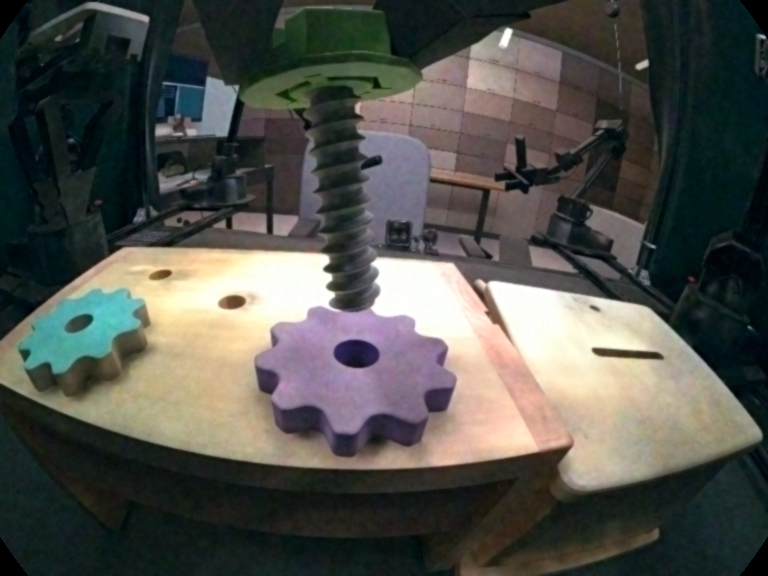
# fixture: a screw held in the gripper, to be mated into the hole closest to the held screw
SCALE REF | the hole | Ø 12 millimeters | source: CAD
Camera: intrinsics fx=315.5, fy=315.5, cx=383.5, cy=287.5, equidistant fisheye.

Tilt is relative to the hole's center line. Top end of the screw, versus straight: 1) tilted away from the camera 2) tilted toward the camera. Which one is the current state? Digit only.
1

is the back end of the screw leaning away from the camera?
yes

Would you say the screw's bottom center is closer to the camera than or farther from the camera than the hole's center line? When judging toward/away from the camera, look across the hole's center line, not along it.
closer

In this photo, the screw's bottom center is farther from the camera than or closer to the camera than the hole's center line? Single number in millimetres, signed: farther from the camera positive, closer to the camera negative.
-4

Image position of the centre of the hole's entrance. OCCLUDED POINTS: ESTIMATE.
[356, 352]

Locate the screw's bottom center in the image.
[353, 304]

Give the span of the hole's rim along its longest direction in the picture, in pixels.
46 px

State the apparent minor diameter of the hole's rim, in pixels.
28 px

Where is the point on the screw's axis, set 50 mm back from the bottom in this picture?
[326, 70]

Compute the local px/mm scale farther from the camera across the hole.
2.3

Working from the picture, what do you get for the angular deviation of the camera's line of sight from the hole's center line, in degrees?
52°

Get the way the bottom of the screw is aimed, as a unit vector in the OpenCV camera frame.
[0.08, 0.92, 0.39]

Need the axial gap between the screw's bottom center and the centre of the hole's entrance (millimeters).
17 mm

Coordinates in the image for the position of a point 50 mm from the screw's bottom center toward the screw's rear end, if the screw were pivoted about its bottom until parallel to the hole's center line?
[375, 65]

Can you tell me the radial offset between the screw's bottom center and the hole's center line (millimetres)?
4 mm
